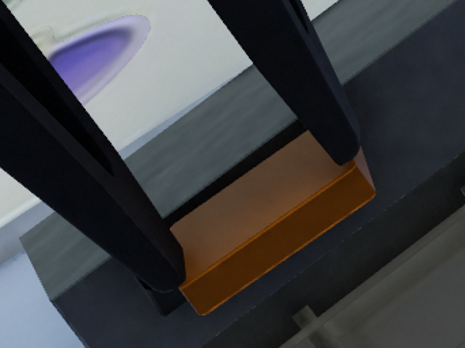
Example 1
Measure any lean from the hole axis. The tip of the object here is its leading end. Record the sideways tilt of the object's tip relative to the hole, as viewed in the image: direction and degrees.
Right, 5°
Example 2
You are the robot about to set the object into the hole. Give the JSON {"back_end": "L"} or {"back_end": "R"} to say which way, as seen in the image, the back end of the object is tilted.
{"back_end": "L"}
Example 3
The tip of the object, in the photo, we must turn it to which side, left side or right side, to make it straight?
left
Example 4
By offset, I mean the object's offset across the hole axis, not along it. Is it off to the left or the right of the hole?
right
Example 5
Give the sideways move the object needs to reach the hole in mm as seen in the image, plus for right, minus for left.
-2.6 mm
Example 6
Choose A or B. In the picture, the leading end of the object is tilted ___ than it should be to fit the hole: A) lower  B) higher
B
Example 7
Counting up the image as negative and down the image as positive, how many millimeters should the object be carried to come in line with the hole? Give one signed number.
+7.2 mm
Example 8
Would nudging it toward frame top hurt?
Yes
